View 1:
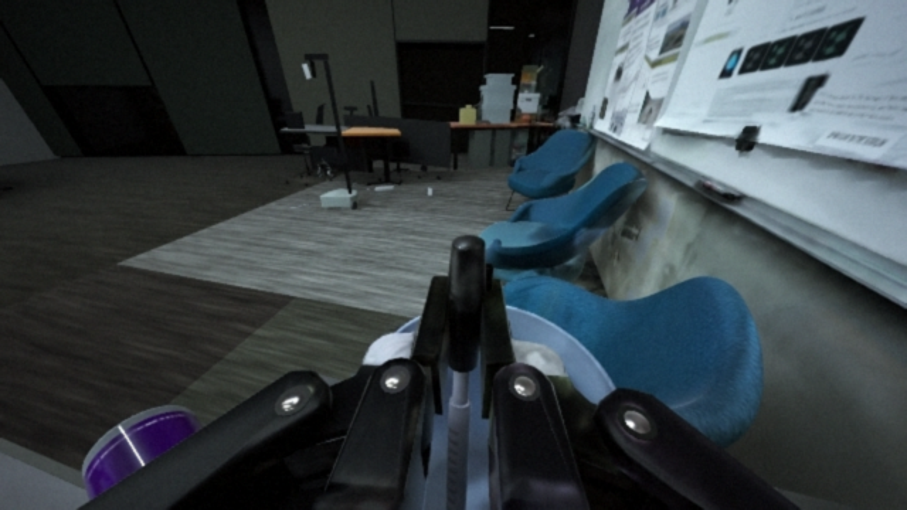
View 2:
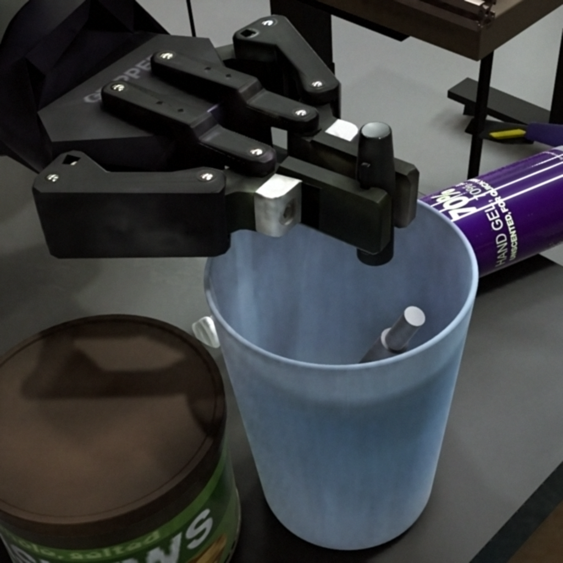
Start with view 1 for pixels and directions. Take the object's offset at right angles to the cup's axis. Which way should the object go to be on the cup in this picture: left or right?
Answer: right
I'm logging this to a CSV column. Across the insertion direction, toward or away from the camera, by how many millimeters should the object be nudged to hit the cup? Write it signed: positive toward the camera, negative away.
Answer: 8.0
